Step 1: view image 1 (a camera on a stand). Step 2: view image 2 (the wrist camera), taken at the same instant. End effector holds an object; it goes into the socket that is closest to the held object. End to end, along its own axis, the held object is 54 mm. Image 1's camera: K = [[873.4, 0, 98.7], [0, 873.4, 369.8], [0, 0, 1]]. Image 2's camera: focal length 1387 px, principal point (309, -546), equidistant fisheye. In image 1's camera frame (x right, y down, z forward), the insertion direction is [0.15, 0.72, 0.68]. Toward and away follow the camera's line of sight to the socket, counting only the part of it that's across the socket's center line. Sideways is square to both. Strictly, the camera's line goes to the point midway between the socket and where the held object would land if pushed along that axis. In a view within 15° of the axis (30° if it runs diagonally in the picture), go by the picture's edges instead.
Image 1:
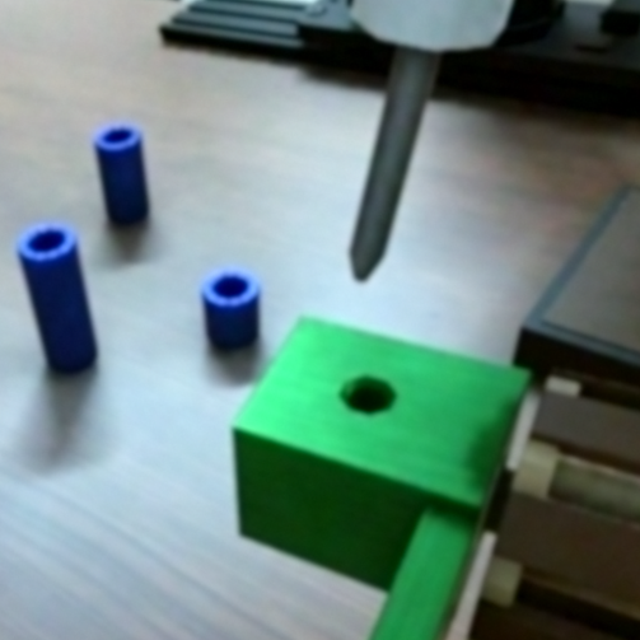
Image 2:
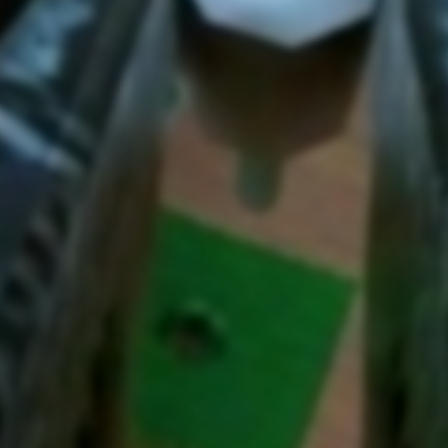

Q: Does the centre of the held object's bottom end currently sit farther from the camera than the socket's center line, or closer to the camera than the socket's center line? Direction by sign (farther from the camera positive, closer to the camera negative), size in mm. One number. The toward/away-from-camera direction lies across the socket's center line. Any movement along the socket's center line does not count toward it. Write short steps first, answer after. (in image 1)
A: Image 1: lower end at (360, 280), socket at (367, 395)
Image 2: lower end at (256, 206), socket at (192, 332)
Let g be the gap along the axis, d the offset away from image 1's camera, and s the offset to the right in image 1
s ≈ -2.2 mm
In image 1 it looks 14.3 mm out along the axis: 0.7 g + 0.71 d + 0.01 s = 14.3
In image 2 it looks 14.5 mm out along the axis: 0.33 g - 0.88 d - 0.33 s = 14.5
Solving: g = 26.3 mm, d = -5.8 mm
=> -5.8

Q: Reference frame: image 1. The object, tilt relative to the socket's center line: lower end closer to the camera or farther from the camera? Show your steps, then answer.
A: If it were straight, the object would be seen about 52° from end-on
It's seen about 56° from end-on
Its back end leans 56 - 52 = 4° farther from the camera, so its lower end points closer to the camera
=> closer

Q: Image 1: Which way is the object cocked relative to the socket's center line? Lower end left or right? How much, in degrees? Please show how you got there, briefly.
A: Lower end at (360, 280)
30 mm back along its center line: (420, 43)
If it were straight, that would be at (376, 50)
The difference has a component of 44.2 px right
At about 10.21 px/mm, that's 44.2 / 10.21 = 4.3 mm
Its back end leans asin(4.3 / 30) = 8° that way, so its lower end points left
=> left, 8°
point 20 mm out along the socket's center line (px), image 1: (376, 290)
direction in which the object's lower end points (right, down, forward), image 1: [-0.01, 0.75, 0.66]
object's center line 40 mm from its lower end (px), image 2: (274, 36)
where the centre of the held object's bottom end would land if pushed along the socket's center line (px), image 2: (215, 289)
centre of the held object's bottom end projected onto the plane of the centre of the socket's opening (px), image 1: (350, 422)
